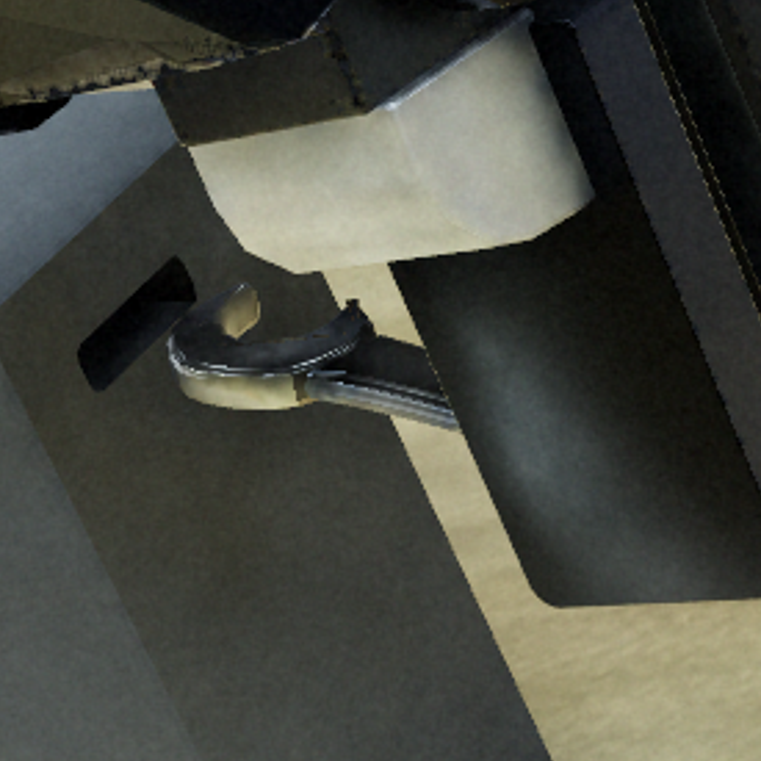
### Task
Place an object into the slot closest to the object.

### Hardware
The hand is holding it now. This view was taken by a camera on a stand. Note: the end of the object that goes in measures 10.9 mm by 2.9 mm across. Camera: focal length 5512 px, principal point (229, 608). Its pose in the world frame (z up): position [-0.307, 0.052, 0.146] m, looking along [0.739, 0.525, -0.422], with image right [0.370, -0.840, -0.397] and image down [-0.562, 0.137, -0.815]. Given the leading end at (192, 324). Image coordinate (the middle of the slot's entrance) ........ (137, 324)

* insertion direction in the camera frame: [-0.72, -0.01, 0.70]
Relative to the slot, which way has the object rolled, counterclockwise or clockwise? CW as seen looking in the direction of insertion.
clockwise
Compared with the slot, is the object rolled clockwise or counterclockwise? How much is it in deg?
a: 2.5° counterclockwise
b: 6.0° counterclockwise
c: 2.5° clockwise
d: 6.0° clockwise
c
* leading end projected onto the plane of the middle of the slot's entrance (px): (136, 326)
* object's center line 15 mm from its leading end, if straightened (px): (366, 318)
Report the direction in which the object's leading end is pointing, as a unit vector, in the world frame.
[0.31, 0.92, 0.23]
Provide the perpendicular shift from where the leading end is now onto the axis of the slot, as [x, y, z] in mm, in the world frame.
[0.1, 0.0, 0.1]
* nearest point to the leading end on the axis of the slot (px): (193, 322)
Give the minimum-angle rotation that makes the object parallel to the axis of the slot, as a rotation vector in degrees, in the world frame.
[-13, 3, 4]
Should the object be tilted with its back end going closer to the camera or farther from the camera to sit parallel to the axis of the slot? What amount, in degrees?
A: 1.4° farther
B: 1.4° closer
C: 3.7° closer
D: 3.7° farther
C
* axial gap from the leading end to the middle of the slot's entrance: 5.0 mm
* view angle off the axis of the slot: 44.9°
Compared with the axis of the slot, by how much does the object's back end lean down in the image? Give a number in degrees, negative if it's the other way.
+13.3
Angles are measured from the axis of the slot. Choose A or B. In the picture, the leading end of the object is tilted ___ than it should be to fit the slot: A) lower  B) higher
B
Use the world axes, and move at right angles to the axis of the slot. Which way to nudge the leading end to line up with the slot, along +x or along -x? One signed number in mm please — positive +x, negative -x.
+0.1
